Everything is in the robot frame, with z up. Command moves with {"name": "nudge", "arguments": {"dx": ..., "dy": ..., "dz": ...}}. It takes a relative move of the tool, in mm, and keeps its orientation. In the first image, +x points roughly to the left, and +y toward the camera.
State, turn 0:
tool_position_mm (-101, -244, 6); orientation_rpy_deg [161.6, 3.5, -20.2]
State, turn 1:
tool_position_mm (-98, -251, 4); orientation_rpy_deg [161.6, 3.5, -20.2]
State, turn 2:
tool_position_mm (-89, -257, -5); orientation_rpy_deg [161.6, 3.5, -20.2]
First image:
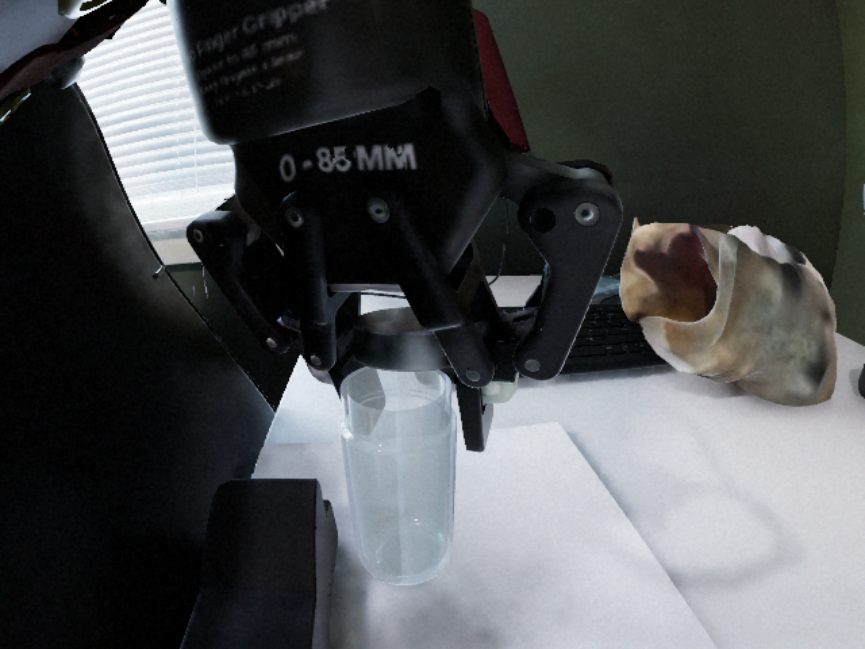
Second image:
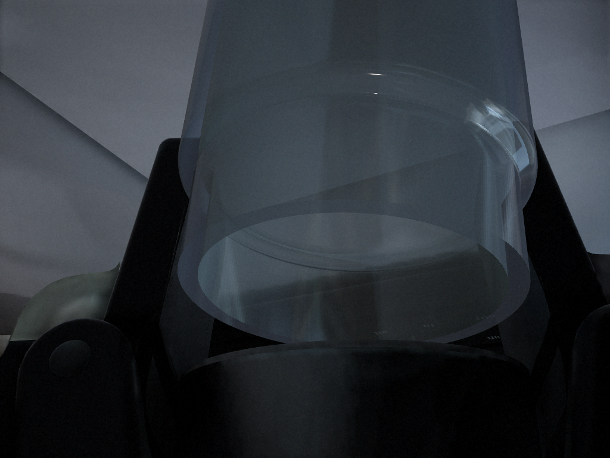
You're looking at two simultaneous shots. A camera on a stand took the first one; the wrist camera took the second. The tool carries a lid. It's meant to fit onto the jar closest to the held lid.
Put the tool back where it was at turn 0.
{"name": "nudge", "arguments": {"dx": -12, "dy": 13, "dz": 11}}
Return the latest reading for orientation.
[161.6, 3.5, -20.2]
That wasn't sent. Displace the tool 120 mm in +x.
{"name": "nudge", "arguments": {"dx": 120, "dy": 0, "dz": 0}}
